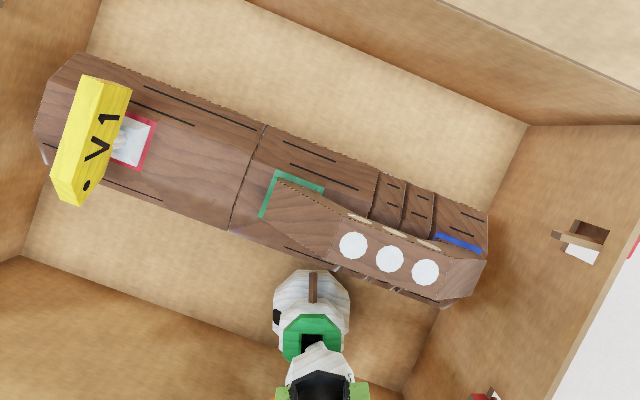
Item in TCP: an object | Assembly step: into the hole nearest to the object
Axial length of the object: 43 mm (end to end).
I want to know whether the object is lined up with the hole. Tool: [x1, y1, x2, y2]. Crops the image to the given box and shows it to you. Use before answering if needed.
[270, 300, 370, 400]
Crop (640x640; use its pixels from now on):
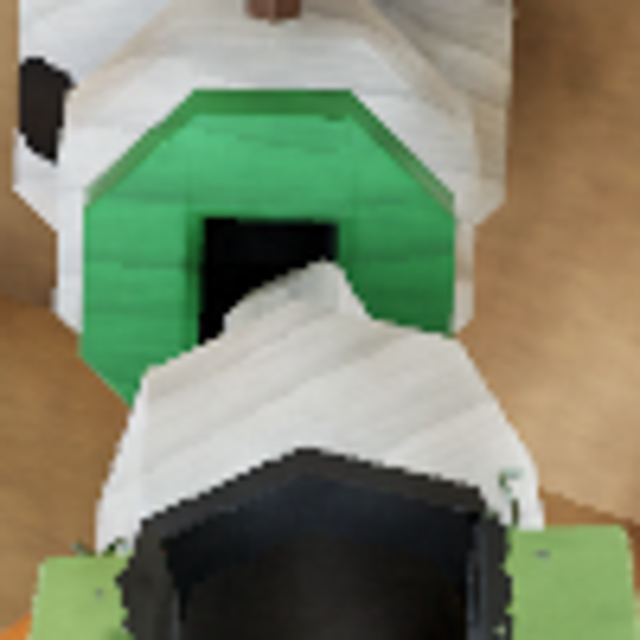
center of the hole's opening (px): [268, 291]
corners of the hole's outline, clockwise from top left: [193, 217], [348, 220], [342, 364], [188, 361]
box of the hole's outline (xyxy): [188, 217, 348, 364]
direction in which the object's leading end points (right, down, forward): [-0.04, -0.31, 0.95]
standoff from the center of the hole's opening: 3.6 mm
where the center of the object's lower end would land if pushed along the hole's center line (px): [305, 278]

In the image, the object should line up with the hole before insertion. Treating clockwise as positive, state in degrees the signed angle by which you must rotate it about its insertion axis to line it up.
+30°

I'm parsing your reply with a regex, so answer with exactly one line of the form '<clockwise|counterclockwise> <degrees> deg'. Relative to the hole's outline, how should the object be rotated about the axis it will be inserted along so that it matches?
clockwise 30 deg

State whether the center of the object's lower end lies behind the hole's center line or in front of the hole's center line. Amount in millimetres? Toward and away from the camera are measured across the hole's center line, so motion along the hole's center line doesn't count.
in front, 0.8 mm

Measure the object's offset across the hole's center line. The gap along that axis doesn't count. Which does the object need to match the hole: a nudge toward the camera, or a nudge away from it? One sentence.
It needs a nudge away from the camera.

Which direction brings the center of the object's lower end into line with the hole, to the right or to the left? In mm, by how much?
left, 2.5 mm

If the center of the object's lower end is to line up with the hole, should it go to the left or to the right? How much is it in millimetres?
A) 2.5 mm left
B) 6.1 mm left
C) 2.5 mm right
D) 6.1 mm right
A

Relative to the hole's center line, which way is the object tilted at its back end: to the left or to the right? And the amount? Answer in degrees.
0°

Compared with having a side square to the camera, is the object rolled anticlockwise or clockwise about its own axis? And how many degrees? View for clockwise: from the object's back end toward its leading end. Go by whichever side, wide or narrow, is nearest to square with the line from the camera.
anticlockwise, 25°

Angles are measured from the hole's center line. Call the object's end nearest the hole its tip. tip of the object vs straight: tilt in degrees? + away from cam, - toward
-9°

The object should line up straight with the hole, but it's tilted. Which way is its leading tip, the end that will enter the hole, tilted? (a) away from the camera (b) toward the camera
b
